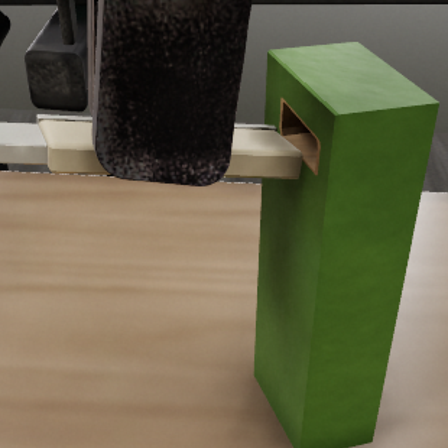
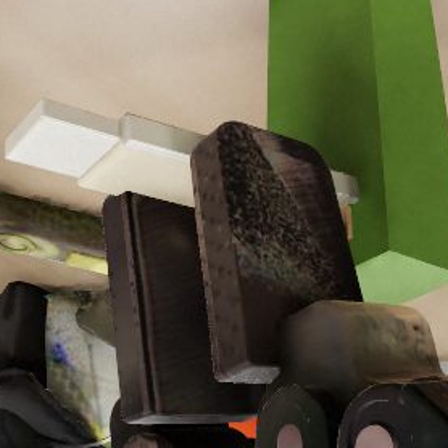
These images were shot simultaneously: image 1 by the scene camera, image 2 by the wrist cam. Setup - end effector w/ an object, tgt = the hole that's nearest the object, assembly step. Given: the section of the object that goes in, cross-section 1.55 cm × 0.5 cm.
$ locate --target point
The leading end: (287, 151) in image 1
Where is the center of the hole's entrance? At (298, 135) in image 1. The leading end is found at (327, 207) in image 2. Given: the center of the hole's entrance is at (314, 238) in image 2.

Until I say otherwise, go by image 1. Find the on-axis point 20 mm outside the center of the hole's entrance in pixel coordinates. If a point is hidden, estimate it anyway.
(188, 149)
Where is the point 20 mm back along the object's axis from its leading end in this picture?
(181, 147)
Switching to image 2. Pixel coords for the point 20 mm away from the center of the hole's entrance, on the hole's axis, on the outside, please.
(217, 203)
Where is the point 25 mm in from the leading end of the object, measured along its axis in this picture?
(207, 179)
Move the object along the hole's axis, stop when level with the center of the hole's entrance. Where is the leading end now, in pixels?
(329, 207)
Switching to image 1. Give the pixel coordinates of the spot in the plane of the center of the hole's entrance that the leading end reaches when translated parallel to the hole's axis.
(288, 151)
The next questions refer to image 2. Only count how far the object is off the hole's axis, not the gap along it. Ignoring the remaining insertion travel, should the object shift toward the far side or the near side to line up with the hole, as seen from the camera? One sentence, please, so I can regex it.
It should shift toward the far side.
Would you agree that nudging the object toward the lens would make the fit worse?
Yes
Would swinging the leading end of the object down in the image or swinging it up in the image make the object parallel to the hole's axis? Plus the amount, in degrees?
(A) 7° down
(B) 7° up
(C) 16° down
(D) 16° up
A
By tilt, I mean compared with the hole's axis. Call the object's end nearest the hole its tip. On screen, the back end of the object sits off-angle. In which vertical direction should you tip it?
Up
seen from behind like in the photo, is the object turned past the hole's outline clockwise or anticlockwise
anticlockwise
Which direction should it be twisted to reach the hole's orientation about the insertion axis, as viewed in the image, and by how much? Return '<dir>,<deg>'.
clockwise,6
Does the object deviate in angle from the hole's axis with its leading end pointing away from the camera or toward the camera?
Away
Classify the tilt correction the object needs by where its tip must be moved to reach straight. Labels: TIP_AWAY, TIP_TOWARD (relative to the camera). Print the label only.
TIP_TOWARD
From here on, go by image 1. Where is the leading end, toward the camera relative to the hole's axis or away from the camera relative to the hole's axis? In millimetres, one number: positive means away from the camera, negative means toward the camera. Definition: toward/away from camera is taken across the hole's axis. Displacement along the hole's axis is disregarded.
5.5
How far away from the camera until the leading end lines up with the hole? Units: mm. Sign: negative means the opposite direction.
-5.5
